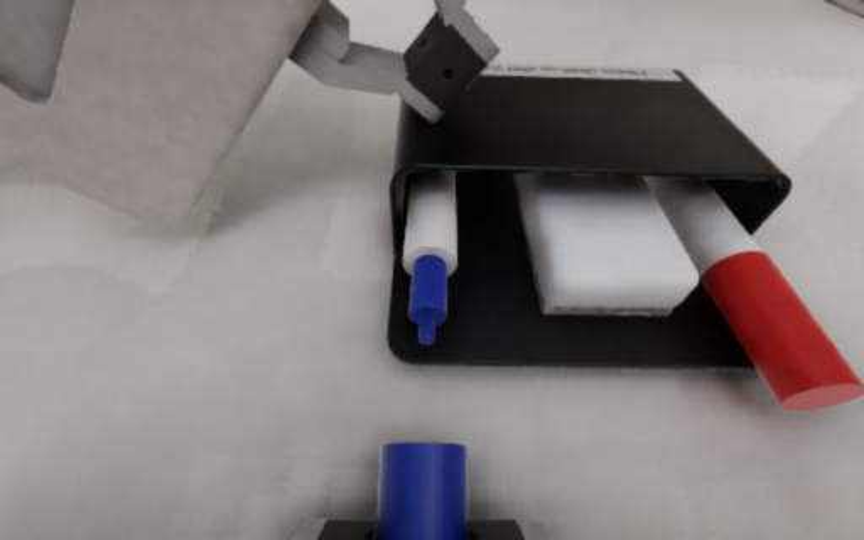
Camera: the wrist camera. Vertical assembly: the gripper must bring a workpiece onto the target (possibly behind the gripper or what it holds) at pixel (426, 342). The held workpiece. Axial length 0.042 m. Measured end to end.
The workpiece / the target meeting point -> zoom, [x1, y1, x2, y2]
[280, 270, 550, 540]
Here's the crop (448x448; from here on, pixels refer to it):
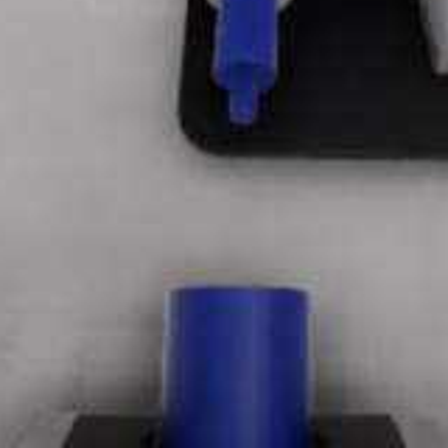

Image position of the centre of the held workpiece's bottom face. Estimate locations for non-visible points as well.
[238, 293]

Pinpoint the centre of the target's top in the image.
[243, 119]

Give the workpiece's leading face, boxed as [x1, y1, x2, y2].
[166, 286, 310, 300]

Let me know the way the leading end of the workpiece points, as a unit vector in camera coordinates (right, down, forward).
[0.01, -0.86, 0.50]

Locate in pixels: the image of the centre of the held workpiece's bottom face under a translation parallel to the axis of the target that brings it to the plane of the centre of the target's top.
[242, 113]

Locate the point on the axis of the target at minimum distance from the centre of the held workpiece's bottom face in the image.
[239, 297]

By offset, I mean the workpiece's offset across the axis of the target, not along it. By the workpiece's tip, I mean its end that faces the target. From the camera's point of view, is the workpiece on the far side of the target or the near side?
The near side

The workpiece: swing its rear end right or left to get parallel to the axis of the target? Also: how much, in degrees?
Left, 0.5°

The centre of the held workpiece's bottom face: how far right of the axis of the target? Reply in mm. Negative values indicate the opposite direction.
0

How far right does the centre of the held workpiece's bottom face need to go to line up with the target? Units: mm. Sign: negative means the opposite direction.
0

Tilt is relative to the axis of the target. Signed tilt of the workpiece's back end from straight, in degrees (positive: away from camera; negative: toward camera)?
+9.9°

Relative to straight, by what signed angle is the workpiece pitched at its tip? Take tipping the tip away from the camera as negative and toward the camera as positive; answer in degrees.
+9.9°
